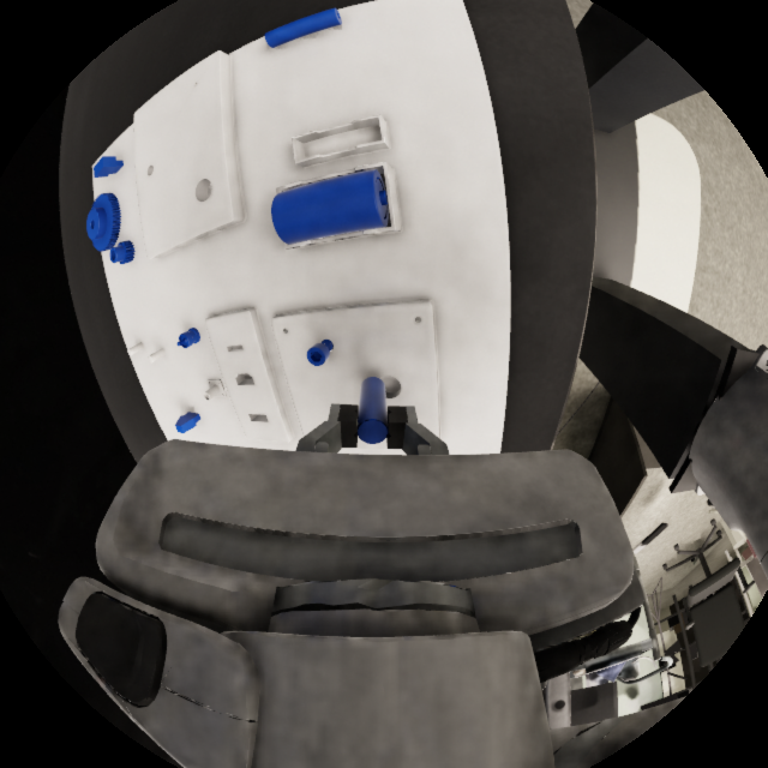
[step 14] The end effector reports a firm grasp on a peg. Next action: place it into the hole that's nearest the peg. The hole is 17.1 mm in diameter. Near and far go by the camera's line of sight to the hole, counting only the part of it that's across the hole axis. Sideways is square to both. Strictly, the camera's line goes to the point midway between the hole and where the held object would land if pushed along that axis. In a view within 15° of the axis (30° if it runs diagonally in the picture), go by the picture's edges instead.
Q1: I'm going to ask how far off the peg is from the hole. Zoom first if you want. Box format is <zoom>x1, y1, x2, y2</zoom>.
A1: <zoom>310, 360, 430, 480</zoom>
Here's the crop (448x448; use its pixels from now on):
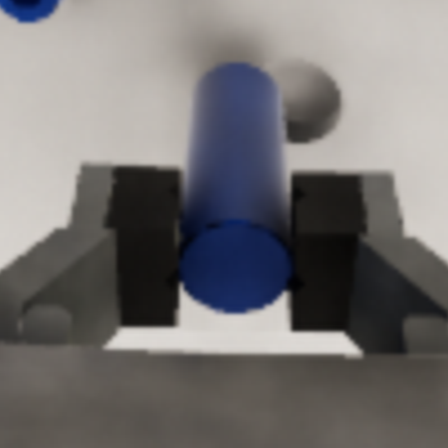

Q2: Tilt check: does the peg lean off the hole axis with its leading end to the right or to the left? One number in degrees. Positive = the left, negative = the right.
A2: 12

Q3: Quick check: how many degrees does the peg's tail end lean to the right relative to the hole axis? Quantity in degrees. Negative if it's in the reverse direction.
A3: 12

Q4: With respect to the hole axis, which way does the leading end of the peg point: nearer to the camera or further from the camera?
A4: Further
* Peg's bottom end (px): (236, 102)
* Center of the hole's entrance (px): (294, 102)
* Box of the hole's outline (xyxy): [247, 59, 341, 143]
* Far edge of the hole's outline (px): (278, 139)
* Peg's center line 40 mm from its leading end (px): (235, 233)
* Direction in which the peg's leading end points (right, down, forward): [-0.03, -0.46, 0.89]
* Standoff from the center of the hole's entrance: 7.0 mm
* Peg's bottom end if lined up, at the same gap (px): (287, 121)
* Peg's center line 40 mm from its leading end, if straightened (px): (174, 235)
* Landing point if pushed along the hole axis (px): (245, 84)
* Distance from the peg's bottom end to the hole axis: 9.5 mm
